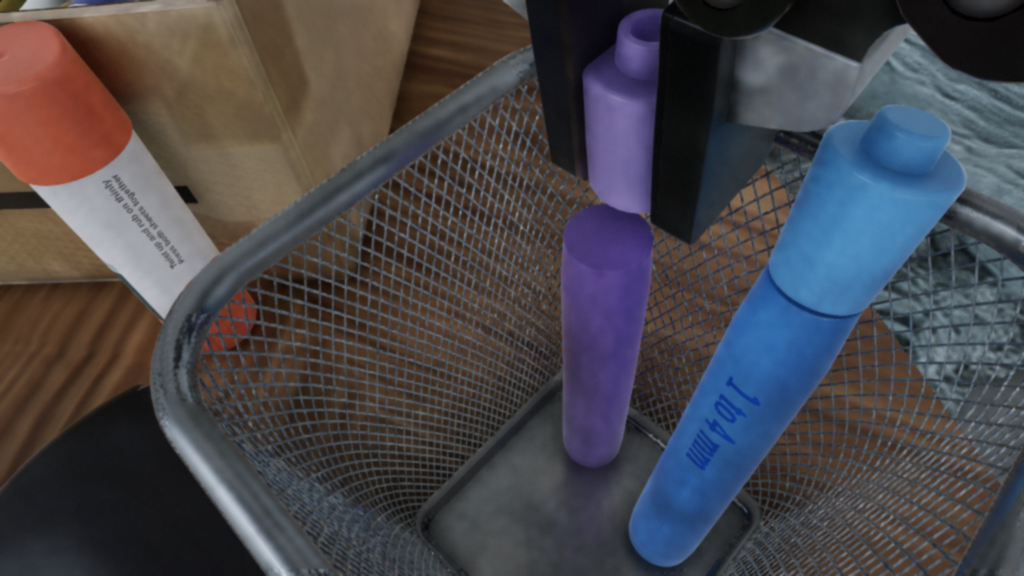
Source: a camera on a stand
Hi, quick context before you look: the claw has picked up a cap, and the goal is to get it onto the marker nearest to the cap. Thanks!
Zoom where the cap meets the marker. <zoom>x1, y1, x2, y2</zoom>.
<zoom>360, 0, 750, 390</zoom>
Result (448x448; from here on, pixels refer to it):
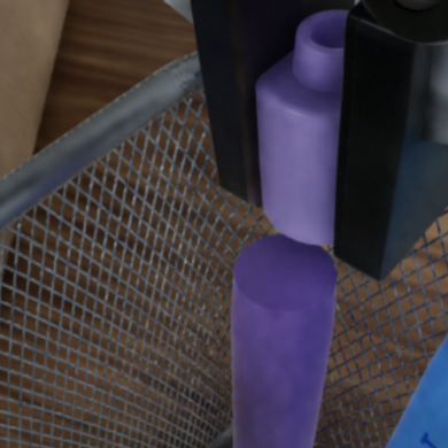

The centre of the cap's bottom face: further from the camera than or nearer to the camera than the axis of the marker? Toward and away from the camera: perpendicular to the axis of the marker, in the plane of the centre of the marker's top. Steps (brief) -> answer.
Bottom at (320, 205), marker at (285, 271)
Gap along the axis ≈ 12.7 mm
Pushed straight on, it lands at (311, 265)
Its miss has a component of 8.4 px further from the camera
Scale that way ≈ 5.03 px/mm
Offset = 8.4 / 5.03 = 1.7 mm
Answer: Further

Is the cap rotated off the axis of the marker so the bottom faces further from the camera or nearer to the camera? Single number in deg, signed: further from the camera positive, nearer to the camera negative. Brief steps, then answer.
If it were straight, the cap would be seen about 46° from end-on
It's seen about 46° from end-on
Its top leans 46 - 46 = 0°
Answer: 0

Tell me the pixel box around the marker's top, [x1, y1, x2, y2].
[233, 233, 337, 312]

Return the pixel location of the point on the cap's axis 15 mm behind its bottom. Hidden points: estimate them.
(330, 114)

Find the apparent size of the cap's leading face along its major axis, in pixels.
118

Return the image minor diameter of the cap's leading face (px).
82

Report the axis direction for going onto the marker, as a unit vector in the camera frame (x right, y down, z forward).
[0.06, 0.58, 0.81]

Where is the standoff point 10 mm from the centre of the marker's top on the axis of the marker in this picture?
(289, 225)

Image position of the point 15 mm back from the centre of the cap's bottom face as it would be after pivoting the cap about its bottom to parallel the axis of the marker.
(333, 115)

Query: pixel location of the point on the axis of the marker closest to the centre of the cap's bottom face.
(291, 211)
